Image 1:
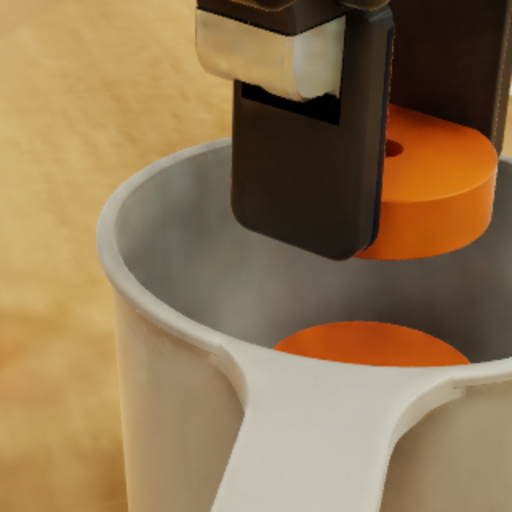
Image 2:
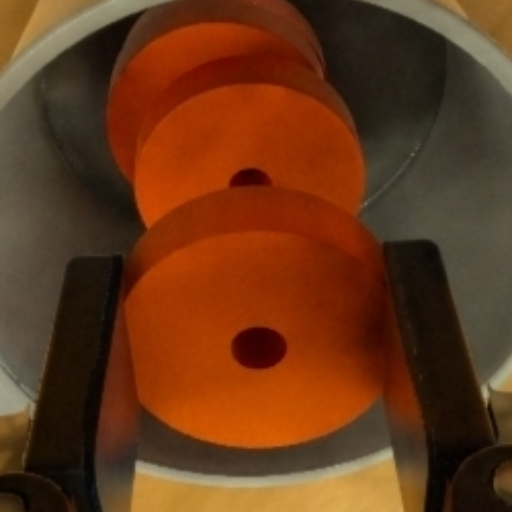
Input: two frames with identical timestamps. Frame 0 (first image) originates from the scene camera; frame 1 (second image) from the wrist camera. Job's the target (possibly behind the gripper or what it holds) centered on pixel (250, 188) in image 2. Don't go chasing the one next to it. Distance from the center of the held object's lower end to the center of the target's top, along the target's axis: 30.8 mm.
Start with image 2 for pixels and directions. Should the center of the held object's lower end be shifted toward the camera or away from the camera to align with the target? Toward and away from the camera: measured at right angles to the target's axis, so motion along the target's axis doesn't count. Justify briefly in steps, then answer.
Image 2: leading end at (257, 299), target at (250, 188)
Image 1: leading end at (376, 205), target at (372, 374)
Let g be the gap along the axis, d the offset away from image 2's camera, and s the offset to the right in image 2
s ≈ -0.2 mm
In image 2 it looks 14.8 mm out along the axis: 0.53 g + 0.85 d = 14.8
In image 1 it looks 26.6 mm out along the axis: 0.85 g - 0.26 d + 0.46 s = 26.6
Solving: g = 30.8 mm, d = -1.8 mm
So: away
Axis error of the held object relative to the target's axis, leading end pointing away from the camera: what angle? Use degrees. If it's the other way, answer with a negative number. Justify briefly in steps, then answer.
If it were straight, the held object would be seen about 38° from end-on
It's seen about 39° from end-on
Its back end leans 39 - 38 = 1° away from the camera, so its leading end points toward the camera
So: -1
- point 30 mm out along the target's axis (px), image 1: (387, 212)
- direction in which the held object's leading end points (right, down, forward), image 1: [-0.07, 0.88, 0.47]
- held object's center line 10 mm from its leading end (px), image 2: (258, 348)
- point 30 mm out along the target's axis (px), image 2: (259, 307)
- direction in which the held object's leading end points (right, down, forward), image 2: [-0.01, -0.61, 0.79]
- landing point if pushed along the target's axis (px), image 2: (248, 177)
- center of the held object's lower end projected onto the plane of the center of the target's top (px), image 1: (361, 371)
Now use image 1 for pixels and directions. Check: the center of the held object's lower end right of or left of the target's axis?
left
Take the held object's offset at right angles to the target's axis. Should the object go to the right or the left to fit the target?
It should go to the right.
